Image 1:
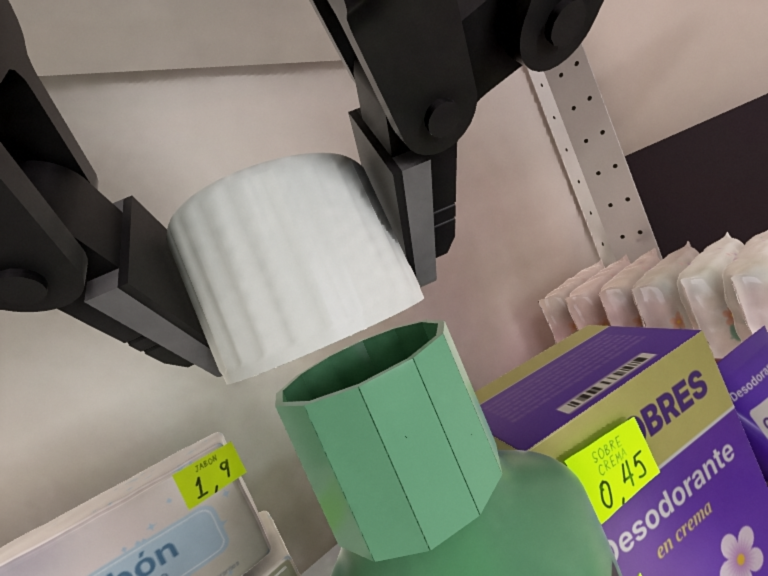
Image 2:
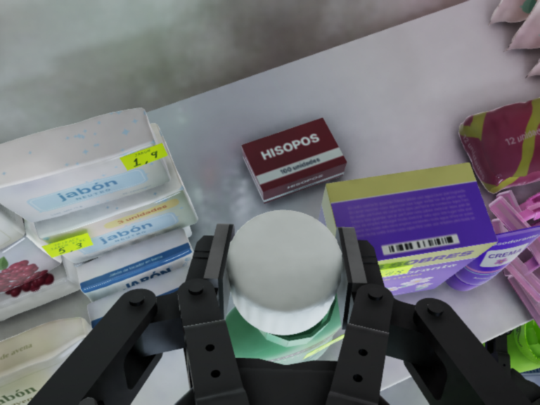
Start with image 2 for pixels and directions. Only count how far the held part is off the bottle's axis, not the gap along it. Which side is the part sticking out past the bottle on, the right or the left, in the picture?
left
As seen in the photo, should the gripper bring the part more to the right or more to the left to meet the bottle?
It should bring it more to the right.
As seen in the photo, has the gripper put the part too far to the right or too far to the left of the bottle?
It has put it too far to the left.
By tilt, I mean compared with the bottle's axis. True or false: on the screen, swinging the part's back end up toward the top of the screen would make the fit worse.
True
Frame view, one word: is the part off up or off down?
up
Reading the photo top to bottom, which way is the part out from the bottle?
Toward the top
